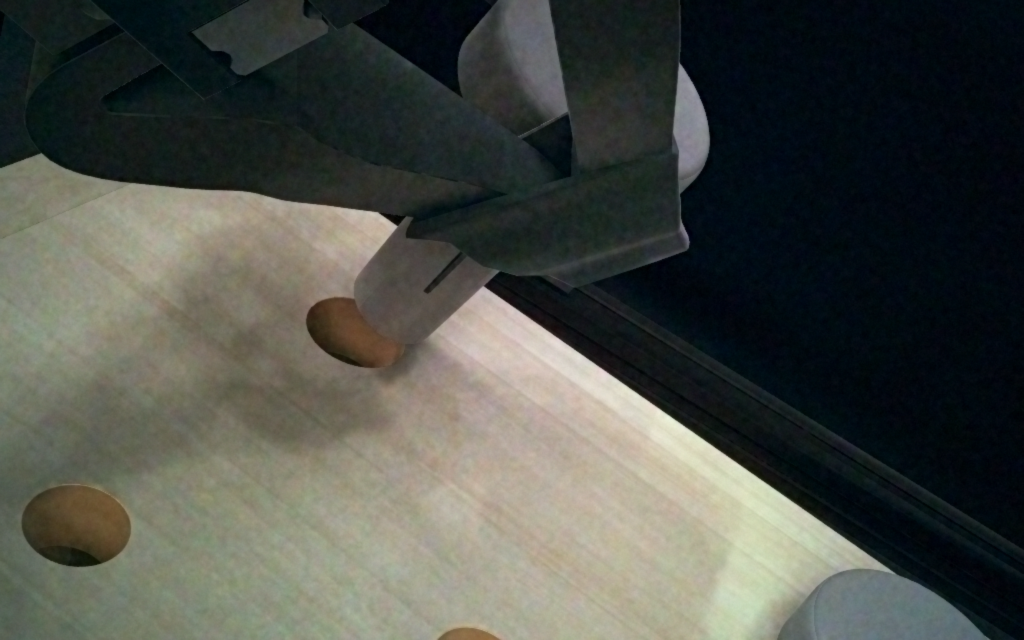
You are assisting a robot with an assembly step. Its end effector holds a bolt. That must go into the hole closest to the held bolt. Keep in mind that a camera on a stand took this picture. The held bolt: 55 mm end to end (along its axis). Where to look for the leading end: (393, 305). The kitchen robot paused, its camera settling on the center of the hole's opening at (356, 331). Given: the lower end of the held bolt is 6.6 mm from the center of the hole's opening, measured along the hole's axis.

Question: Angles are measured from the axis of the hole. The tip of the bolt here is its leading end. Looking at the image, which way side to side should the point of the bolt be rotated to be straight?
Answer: Right
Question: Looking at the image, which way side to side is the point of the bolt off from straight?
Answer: Left
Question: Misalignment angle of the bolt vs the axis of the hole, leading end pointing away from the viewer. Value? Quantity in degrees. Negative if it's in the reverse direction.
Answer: 9
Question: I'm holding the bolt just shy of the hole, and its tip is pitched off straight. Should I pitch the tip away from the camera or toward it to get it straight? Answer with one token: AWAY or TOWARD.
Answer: TOWARD
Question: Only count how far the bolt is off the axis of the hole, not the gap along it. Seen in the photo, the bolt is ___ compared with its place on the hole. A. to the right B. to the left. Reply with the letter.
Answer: A
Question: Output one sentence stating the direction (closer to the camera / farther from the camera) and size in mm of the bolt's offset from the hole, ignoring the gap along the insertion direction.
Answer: The bolt is 1.2 mm farther from the camera.
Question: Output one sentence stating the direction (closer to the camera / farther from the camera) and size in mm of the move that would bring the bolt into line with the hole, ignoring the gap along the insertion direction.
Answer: Move it 1.2 mm closer to the camera.
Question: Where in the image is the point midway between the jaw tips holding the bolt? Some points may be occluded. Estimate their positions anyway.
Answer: (627, 135)
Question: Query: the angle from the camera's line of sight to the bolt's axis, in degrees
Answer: 47
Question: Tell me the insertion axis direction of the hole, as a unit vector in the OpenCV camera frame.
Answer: [-0.37, 0.73, 0.57]
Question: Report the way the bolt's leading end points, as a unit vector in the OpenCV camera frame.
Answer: [-0.56, 0.52, 0.64]
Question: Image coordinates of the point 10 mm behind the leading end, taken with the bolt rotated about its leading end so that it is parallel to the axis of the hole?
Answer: (415, 255)
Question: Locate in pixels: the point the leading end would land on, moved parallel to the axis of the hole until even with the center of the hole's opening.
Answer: (380, 336)
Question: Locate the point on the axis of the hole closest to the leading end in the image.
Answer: (369, 299)
